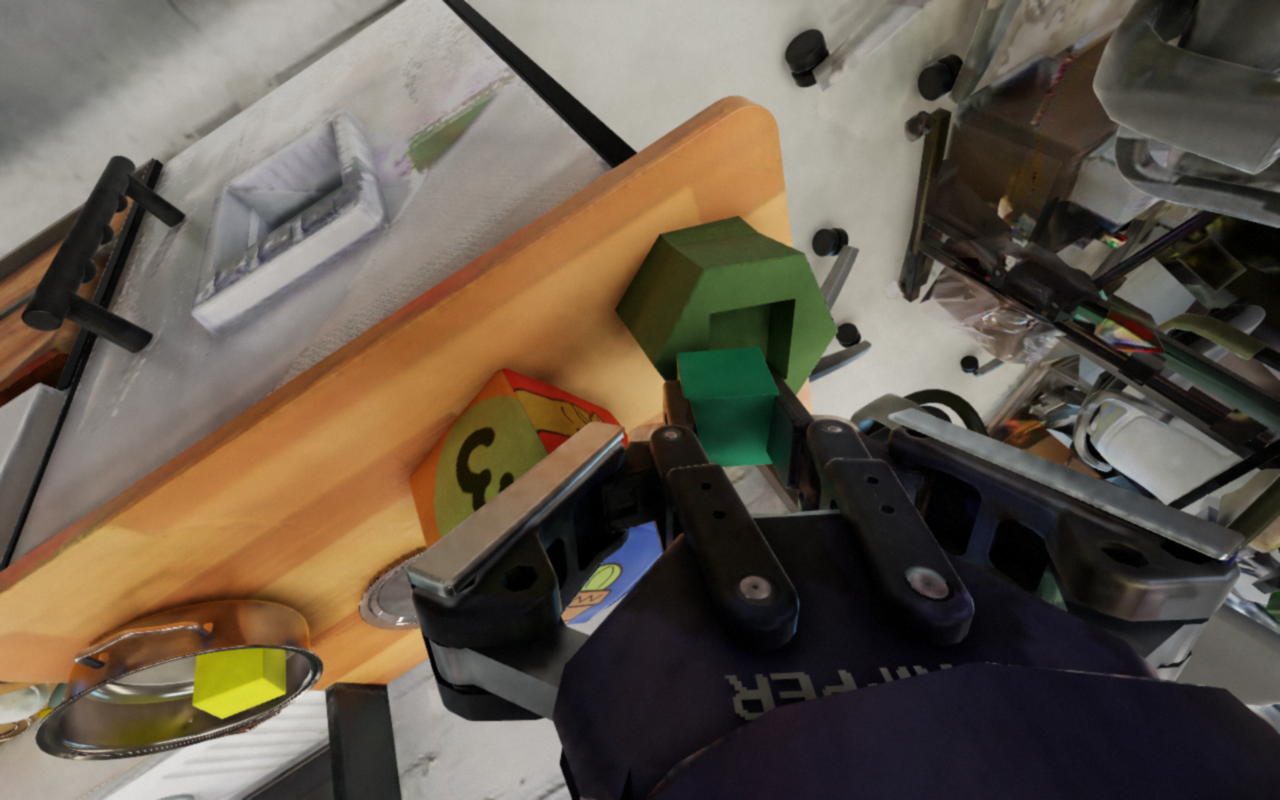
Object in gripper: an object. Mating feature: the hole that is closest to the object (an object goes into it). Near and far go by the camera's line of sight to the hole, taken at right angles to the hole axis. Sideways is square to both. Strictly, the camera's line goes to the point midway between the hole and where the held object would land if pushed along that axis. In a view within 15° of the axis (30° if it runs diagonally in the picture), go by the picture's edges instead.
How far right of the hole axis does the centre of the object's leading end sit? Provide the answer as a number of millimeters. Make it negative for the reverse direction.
-18.0
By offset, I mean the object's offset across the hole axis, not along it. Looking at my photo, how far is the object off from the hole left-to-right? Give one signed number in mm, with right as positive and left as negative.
-18.0 mm
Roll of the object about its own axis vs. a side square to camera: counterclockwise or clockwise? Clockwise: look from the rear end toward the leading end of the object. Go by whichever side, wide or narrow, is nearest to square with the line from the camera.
clockwise
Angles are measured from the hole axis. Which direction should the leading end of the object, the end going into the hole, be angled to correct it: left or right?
left
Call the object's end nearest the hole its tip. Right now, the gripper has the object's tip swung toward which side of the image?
Right
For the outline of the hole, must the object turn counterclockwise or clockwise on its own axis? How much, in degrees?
1° clockwise
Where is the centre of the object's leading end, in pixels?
[717, 383]
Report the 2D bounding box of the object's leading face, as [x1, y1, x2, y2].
[676, 346, 759, 417]
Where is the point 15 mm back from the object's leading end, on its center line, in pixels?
[723, 407]
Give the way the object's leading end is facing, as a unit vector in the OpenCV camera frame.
[-0.02, -0.58, 0.82]
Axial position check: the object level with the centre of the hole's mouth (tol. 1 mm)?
no
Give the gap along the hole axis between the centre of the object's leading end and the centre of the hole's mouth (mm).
9.0
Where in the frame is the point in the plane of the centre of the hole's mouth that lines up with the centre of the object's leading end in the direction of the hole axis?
[707, 372]
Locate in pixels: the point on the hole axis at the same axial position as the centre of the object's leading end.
[762, 358]
